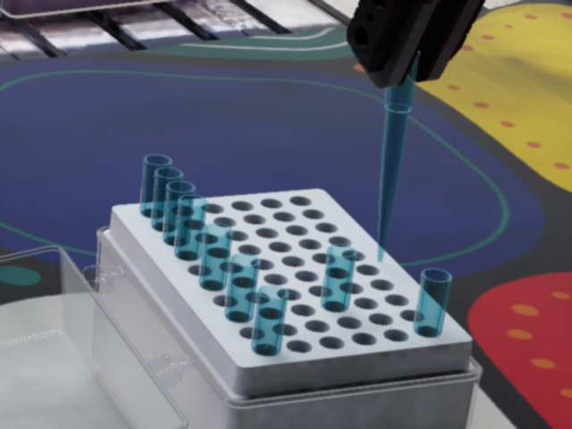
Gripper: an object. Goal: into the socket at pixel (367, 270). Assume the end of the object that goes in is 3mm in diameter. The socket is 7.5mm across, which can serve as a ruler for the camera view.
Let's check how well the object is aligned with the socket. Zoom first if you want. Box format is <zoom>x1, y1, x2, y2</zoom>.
<zoom>300, 180, 440, 320</zoom>
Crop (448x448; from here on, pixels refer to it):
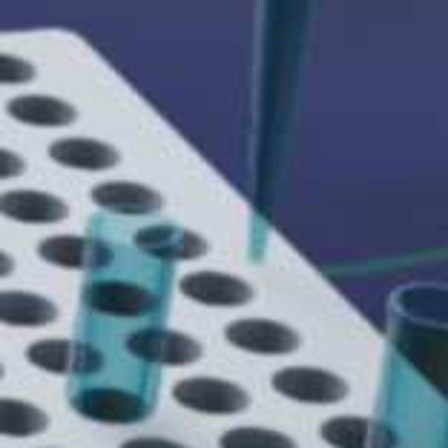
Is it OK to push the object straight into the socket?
Not yet. Tilt the object's top 2.1° toward the viewer, pivoting on its leading end. Move the object 3.4 mm to the left and 6.9 mm toward the viewer. Then push it straight in.
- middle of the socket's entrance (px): (217, 288)
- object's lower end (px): (255, 261)
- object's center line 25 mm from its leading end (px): (283, 29)
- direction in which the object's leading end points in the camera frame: [-0.09, 0.92, 0.38]
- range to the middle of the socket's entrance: 69.8 cm
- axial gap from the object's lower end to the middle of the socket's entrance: 0.2 mm
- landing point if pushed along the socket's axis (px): (255, 263)
